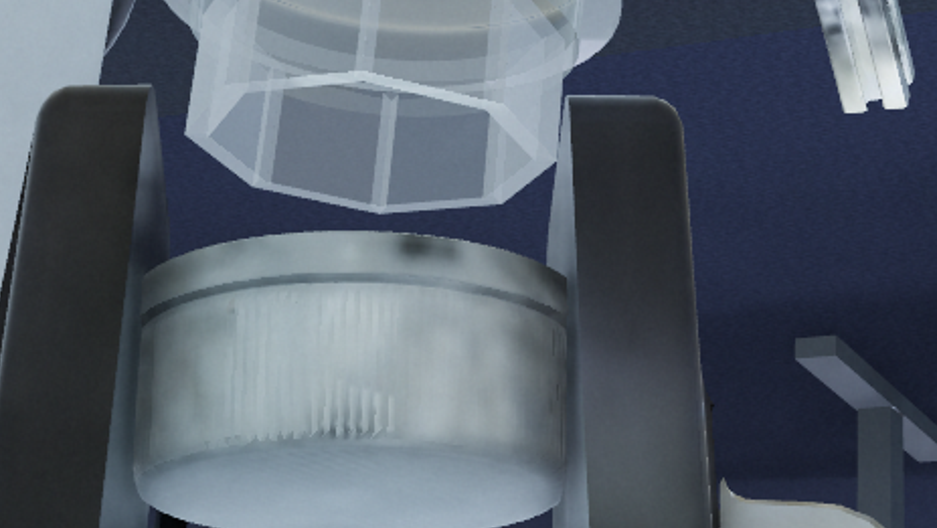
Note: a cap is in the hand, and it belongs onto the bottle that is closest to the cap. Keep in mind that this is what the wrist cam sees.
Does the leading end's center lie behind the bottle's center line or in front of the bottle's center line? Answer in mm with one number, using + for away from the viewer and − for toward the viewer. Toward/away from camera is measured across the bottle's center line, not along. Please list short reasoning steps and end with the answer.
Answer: Leading end at x=359, y=305, bottle at x=371, y=147
Gap along the axis ≈ 8.6 mm
Pushed straight on, it lands at x=373, y=179
Its miss has a component of 31.3 px away from the viewer
Scale that way ≈ 5.76 px/mm
Offset = 31.3 / 5.76 = 5.4 mm
=> 5.4
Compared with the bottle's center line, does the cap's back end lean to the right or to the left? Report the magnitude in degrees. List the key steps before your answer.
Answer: Leading end at x=359, y=305
10 mm back along its center line: x=354, y=461
If it were straight, that would be at x=342, y=460
The difference has a component of 12.3 px to the right
At about 16.29 px/mm, that's 12.3 / 16.29 = 0.8 mm
Its back end leans asin(0.8 / 10) = 5° that way, so its leading end points to the left
=> 5 degrees right
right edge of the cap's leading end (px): x=582, y=310
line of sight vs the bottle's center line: 68 degrees
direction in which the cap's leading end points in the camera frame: [-0.02, -0.90, 0.44]
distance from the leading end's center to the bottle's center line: 5.5 mm
